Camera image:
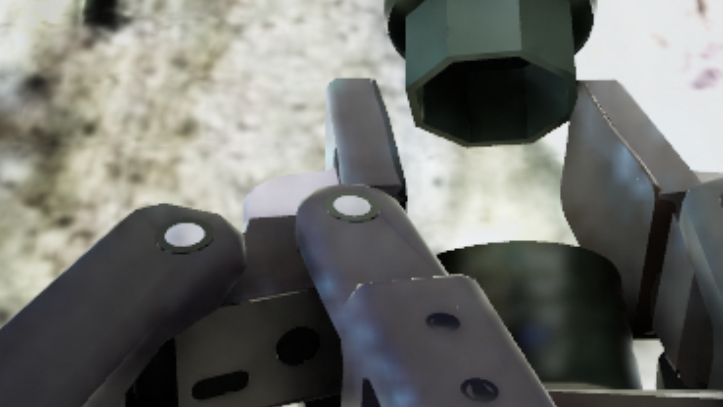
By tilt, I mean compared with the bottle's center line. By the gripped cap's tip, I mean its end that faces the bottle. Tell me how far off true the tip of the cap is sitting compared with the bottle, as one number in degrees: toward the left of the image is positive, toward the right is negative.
4.7°
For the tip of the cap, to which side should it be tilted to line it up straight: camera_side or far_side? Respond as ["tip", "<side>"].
["tip", "far_side"]
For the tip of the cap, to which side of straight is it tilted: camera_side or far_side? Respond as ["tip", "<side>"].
["tip", "camera_side"]
